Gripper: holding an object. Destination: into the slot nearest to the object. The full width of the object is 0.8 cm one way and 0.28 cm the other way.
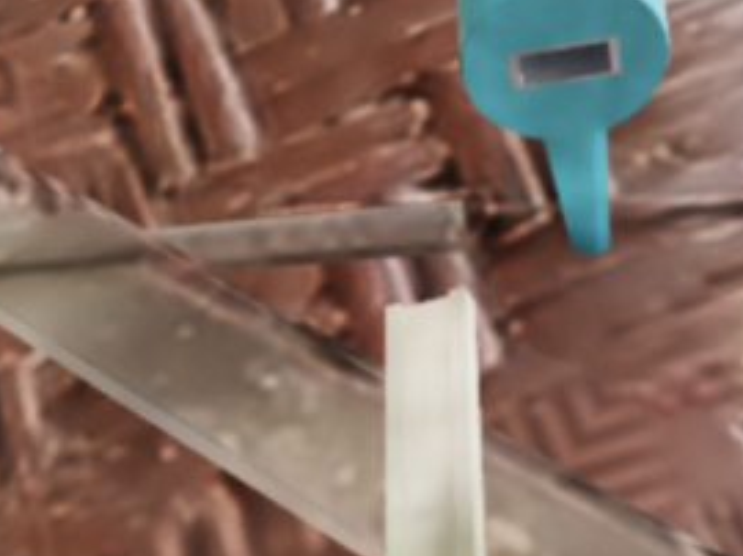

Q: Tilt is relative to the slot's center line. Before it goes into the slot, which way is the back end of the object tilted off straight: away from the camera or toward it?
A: The back end is tilted 2° away from the camera.

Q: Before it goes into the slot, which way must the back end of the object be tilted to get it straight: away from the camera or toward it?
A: The back end must be tilted 2° toward the camera.

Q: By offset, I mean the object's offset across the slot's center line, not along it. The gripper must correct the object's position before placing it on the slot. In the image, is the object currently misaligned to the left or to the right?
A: To the left

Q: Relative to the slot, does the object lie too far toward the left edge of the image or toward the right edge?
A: It lies too far toward the left edge.

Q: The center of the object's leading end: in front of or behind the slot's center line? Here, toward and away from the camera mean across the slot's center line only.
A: behind

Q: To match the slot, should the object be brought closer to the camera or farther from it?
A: Closer

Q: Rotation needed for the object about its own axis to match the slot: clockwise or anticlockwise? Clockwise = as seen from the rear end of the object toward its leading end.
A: clockwise

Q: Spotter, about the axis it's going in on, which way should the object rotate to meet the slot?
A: Clockwise
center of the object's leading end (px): (429, 305)
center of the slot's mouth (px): (564, 64)
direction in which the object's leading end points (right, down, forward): [-0.01, -0.89, 0.46]
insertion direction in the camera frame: [-0.01, -0.87, 0.50]
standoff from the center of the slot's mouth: 0.0267 m
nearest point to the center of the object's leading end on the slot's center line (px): (583, 270)
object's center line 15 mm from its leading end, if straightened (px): (432, 437)
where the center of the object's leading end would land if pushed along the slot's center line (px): (425, 101)
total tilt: 2°
